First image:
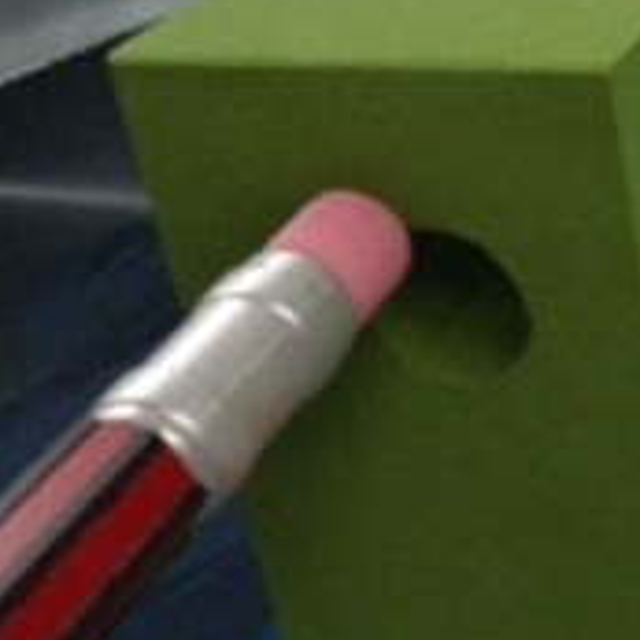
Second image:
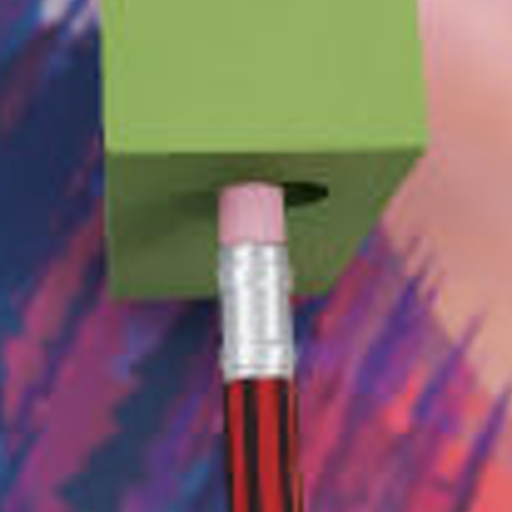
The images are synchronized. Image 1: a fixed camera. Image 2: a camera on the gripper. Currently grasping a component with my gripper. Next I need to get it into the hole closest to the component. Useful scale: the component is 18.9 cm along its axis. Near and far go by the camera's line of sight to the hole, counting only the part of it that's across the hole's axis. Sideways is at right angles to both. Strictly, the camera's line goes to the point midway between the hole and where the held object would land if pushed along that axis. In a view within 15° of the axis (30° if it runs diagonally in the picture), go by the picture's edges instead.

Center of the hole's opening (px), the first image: [445, 309]
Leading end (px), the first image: [362, 234]
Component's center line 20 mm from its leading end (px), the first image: [162, 452]
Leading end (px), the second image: [250, 188]
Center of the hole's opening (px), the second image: [279, 194]
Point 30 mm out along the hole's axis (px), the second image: [293, 448]
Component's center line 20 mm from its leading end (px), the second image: [258, 362]
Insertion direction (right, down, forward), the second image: [-0.04, -0.97, 0.25]
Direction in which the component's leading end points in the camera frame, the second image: [-0.04, -0.98, 0.20]
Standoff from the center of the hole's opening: 0.0009 m
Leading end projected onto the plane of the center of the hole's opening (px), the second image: [250, 181]
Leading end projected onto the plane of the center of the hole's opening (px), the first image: [370, 227]

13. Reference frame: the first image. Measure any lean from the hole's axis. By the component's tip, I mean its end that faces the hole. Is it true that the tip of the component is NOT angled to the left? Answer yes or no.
no

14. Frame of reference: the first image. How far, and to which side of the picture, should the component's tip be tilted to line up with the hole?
2° to the right

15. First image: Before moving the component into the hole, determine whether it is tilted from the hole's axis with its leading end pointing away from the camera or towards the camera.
Towards

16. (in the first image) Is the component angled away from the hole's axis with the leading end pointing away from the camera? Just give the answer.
No

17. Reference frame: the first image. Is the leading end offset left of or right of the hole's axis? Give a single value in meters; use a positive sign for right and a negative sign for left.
-0.0069

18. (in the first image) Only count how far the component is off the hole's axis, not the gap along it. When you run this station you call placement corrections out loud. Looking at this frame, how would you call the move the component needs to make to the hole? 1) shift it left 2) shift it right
2

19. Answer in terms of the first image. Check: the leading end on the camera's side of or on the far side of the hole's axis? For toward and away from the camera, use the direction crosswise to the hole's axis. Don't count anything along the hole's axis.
Camera's side
